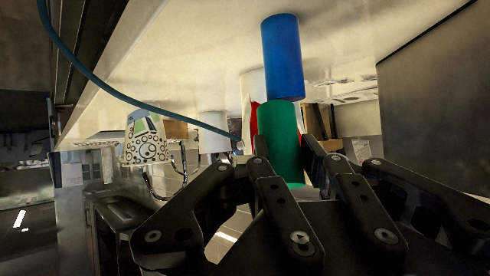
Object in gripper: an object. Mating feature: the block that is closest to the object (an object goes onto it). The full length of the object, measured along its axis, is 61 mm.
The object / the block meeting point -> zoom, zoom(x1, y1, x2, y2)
zoom(220, 70, 350, 200)
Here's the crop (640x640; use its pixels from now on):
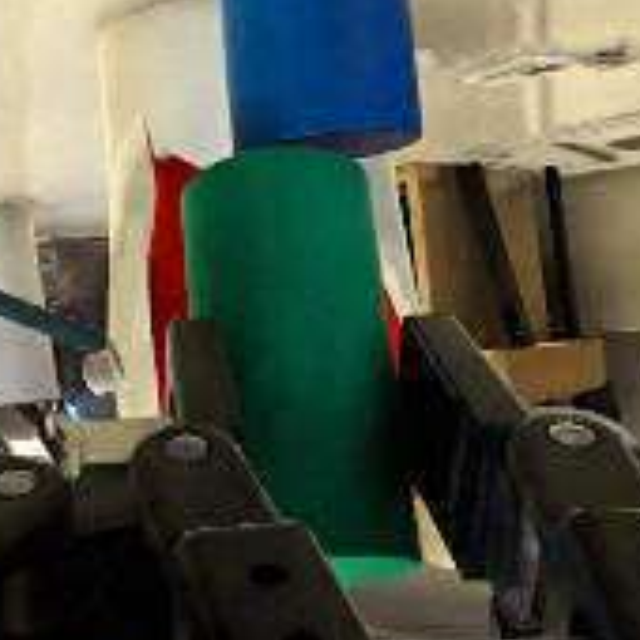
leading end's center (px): (274, 190)
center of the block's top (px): (326, 150)
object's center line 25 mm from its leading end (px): (289, 338)
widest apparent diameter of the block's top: 191 px
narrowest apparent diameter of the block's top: 30 px
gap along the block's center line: 6 mm
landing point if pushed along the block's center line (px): (270, 156)
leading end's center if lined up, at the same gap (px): (330, 185)
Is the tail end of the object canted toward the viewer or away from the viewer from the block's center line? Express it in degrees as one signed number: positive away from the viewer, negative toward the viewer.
-19.8
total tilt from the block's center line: 19.8 degrees
